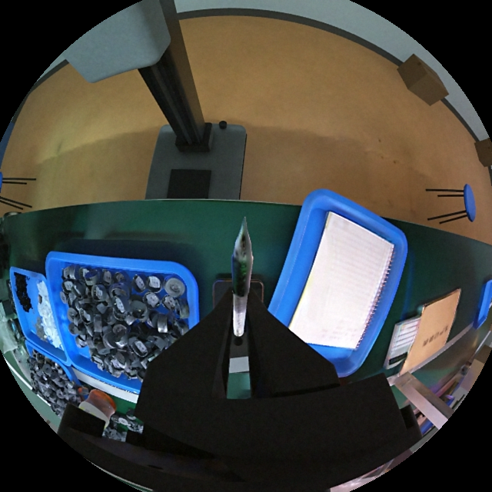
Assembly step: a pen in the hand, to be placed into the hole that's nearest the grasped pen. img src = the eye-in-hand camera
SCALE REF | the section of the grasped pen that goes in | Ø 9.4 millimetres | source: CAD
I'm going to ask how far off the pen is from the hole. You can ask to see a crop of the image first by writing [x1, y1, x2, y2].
[190, 290, 290, 390]
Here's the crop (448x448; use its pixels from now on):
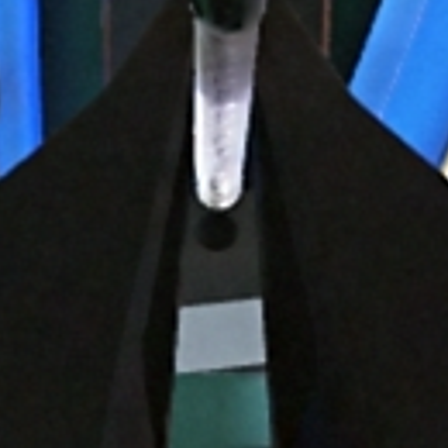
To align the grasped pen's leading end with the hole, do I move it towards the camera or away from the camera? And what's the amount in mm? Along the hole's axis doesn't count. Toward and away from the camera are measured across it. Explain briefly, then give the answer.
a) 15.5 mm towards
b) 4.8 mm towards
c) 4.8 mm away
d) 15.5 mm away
Leading end at [218, 190], hole at [216, 231]
Gap along the axis ≈ 31.2 mm
Pushed straight in, it lands at [215, 248]
Its miss has a component of 17.1 px towards the camera
Scale that way ≈ 3.57 px/mm
Offset = 17.1 / 3.57 = 4.8 mm
Final answer: c
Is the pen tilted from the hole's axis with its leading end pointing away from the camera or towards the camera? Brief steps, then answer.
Leading end at [218, 190]
50 mm back along its center line: [223, 99]
If it were straight, that would be at [226, 47]
The difference has a component of 48.5 px towards the camera
At about 4.88 px/mm, that's 48.5 / 4.88 = 9.9 mm
Its tail end leans asin(9.9 / 50) = 11° that way, so its leading end points away from the camera
Final answer: away
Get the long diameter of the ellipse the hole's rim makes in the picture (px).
46
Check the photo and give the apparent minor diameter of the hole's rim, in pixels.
39
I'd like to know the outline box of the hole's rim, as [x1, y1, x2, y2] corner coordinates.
[193, 212, 239, 251]
